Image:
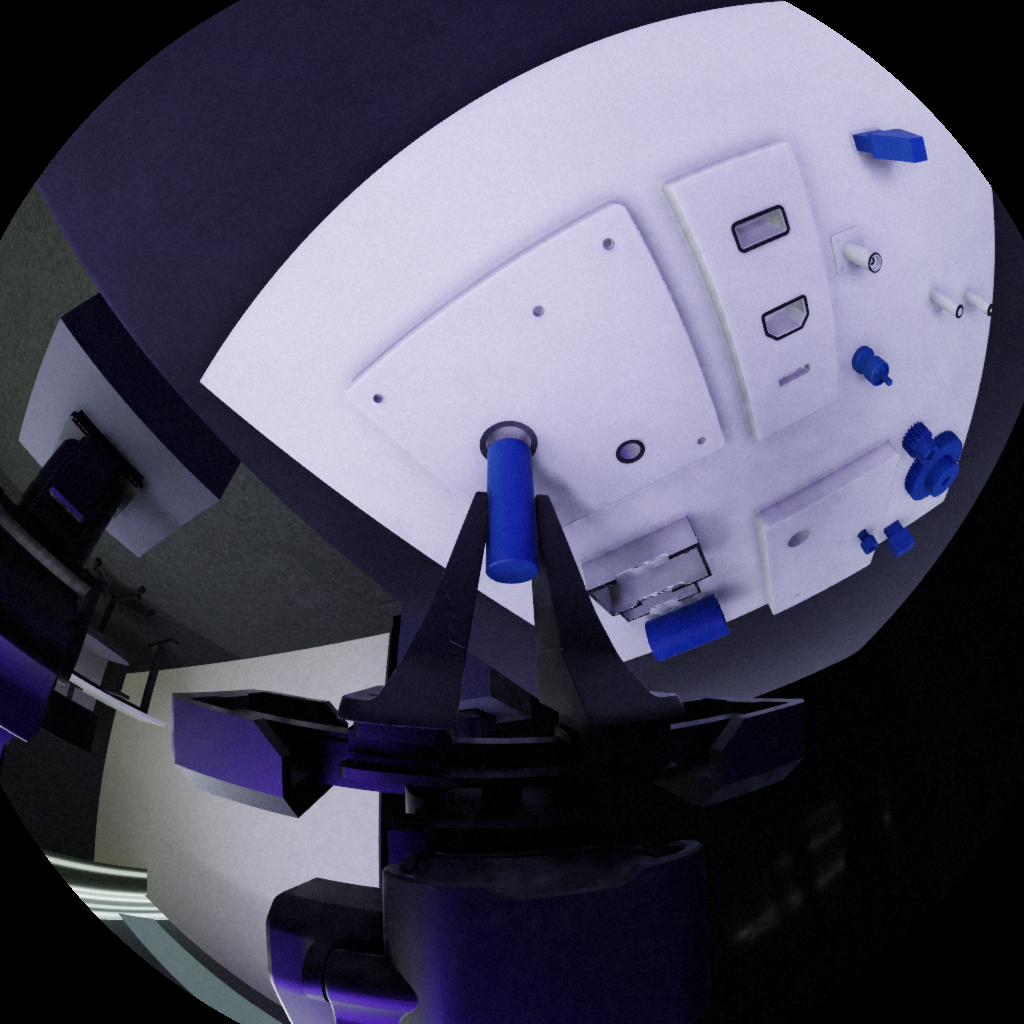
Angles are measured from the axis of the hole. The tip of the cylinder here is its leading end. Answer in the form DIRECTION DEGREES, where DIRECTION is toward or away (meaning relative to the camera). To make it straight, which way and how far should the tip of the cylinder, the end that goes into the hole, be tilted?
away 7
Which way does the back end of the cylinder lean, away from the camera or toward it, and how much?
Away from the camera, 7 degrees.
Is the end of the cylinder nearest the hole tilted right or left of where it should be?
right
